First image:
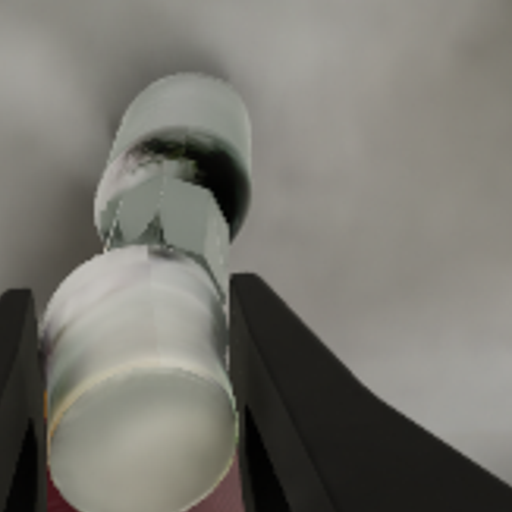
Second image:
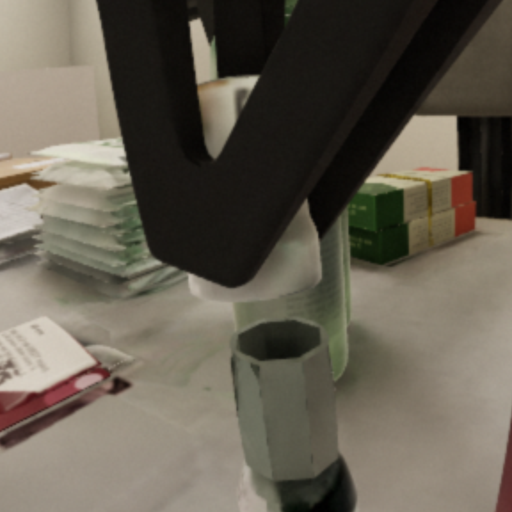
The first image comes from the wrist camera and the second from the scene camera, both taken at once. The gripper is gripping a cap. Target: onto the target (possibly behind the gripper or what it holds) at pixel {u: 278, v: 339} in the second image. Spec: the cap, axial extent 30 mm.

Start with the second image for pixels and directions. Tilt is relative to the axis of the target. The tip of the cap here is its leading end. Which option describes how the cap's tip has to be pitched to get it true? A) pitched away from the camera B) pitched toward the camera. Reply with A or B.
A

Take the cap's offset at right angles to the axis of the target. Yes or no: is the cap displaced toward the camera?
Yes

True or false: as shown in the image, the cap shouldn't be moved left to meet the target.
True
